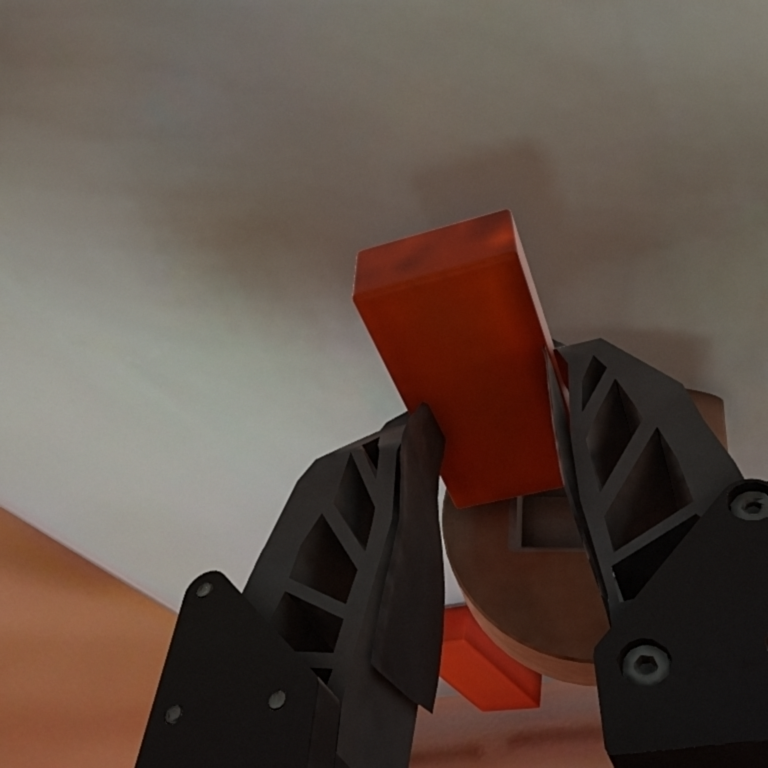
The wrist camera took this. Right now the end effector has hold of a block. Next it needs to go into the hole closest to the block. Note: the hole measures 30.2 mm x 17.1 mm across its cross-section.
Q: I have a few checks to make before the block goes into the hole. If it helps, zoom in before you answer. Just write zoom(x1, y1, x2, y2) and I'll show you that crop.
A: zoom(340, 200, 760, 620)
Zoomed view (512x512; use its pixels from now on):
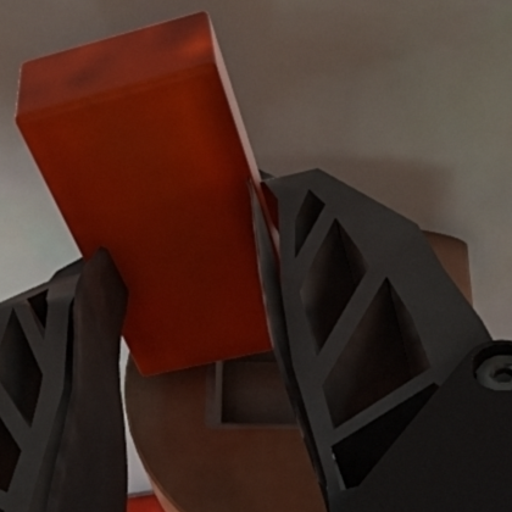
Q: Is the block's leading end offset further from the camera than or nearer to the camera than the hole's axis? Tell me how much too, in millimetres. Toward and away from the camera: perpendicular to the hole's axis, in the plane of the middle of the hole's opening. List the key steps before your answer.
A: Leading end at [219, 331], hole at [303, 378]
Gap along the axis ≈ 6.5 mm
Pushed straight in, it lands at [223, 347]
Its miss has a component of 38.8 px further from the camera
Scale that way ≈ 5.17 px/mm
Offset = 38.8 / 5.17 = 7.5 mm
Answer: Further, 7.5 mm
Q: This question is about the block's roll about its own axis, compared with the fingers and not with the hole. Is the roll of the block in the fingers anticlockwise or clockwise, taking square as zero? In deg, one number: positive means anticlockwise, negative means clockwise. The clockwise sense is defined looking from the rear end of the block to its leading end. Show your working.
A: Across its leading end, its midline runs from [142, 348] to [300, 313]
Square in the fingers, that would run from [142, 345] to [301, 316]
So it's rolled about 3° anticlockwise
Answer: 3
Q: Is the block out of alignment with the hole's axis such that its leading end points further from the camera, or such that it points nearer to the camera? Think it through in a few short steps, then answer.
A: Leading end at [219, 331]
50 mm back along its center line: [135, 109]
If it were straight, that would be at [187, 165]
The difference has a component of 71.4 px further from the camera
At about 5.64 px/mm, that's 71.4 / 5.64 = 12.7 mm
Its rear end leans asin(12.7 / 50) = 15° that way, so its leading end points nearer to the camera
Answer: Nearer
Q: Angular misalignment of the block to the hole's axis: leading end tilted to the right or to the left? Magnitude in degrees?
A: Right, 8 degrees
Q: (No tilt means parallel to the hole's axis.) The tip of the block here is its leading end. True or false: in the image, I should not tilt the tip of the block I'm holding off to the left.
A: False
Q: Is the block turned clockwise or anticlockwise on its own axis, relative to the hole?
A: Anticlockwise
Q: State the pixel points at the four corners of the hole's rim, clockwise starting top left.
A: [217, 334], [391, 334], [397, 427], [214, 423]
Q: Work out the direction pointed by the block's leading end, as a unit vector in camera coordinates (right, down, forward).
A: [0.35, 0.71, 0.62]
